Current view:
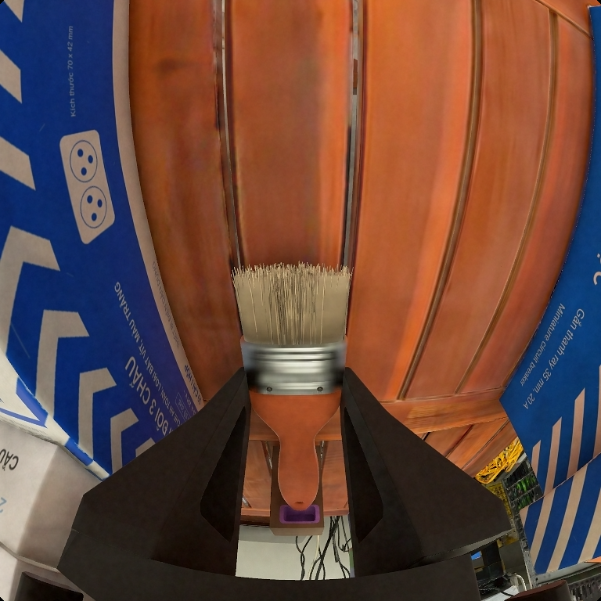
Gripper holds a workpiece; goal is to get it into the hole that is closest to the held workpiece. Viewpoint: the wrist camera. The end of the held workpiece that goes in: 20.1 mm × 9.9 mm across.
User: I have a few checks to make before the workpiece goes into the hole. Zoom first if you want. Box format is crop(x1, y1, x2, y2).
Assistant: crop(230, 460, 330, 560)
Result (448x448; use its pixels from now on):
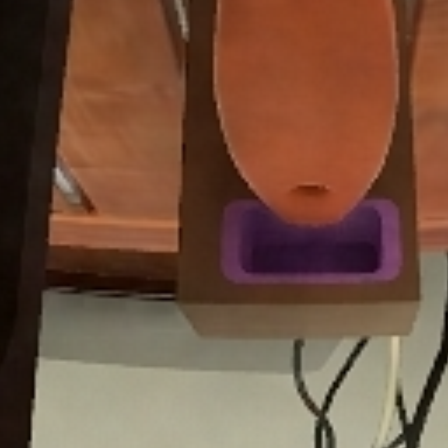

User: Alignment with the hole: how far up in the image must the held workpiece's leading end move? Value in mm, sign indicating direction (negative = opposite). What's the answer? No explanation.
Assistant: -4

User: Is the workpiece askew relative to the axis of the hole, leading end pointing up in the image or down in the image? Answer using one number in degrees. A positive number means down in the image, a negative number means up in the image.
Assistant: 9

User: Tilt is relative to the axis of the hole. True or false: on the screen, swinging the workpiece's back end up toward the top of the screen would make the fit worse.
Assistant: True

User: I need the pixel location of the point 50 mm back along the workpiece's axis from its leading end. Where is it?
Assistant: (305, 50)

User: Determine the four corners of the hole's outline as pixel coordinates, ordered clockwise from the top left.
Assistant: (240, 208), (381, 206), (383, 272), (239, 274)

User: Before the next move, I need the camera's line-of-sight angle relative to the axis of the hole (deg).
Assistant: 13°

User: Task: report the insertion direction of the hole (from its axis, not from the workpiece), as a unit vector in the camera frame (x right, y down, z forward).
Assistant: [0.02, 0.82, 0.58]

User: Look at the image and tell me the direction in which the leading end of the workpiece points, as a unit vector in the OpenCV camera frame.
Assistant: [0.01, 0.89, 0.45]

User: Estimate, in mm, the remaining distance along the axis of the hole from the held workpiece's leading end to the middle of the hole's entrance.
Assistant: Hard to tell when looking along the axis: about 0 to 14 mm. A side view would settle it.

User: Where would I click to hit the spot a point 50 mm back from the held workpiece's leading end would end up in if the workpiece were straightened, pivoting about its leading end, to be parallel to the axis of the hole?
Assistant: (303, 106)

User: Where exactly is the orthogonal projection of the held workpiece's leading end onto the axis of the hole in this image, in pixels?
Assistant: (310, 233)
